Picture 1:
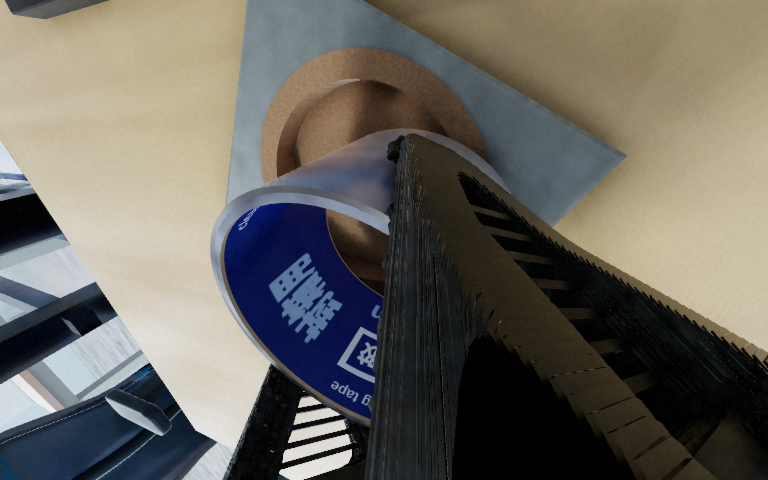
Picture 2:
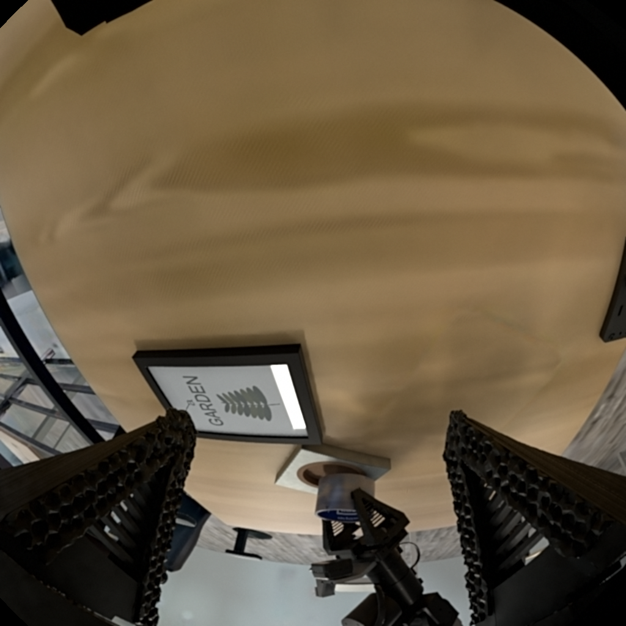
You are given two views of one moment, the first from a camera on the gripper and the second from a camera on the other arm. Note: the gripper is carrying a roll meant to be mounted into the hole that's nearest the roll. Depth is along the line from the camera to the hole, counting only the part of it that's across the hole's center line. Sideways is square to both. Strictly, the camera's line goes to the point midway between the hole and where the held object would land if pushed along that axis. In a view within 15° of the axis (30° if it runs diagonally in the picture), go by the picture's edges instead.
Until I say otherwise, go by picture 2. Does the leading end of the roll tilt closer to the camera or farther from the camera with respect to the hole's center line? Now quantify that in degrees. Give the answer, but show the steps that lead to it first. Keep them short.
If it were straight, the roll would be seen about 66° from end-on
It's seen about 70° from end-on
Its tail end leans 70 - 66 = 4° farther from the camera, so its leading end points closer to the camera
So: 4 degrees closer
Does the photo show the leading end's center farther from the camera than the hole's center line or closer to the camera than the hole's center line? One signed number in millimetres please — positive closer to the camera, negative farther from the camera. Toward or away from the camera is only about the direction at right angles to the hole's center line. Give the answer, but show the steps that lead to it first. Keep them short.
Picture 2: leading end at (347, 483), hole at (331, 477)
Picture 1: leading end at (407, 238), hole at (360, 196)
Let g be the gap along the axis, d the offset away from picture 2's camera, and s the offset to the right in picture 2
s ≈ 23.2 mm
In picture 2 it looks 8.9 mm out along the axis: 0.9 g + 0.43 d - 0.01 s = 8.9
In picture 1 it looks 24.4 mm across the axis (down is positive): 0.74 d + 0.67 s = 24.4
Solving: g = 4.4 mm, d = 12.0 mm
So: -12.0
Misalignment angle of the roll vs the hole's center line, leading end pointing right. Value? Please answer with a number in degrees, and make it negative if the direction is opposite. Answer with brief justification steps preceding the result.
Leading end at (347, 483)
50 mm back along its center line: (344, 514)
If it were straight, that would be at (345, 514)
The difference has a component of 1.3 px left
At about 0.72 px/mm, that's 1.3 / 0.72 = 1.8 mm
Its tail end leans asin(1.8 / 50) = 2° that way, so its leading end points right
So: 2
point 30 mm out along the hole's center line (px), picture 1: (320, 225)
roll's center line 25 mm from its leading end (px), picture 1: (381, 275)
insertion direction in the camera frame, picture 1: [0.37, -0.45, 0.81]
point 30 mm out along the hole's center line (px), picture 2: (330, 495)
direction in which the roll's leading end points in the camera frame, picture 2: [0.13, -0.59, 0.79]
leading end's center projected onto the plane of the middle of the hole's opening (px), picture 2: (347, 481)
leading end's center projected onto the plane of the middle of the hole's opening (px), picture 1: (410, 233)
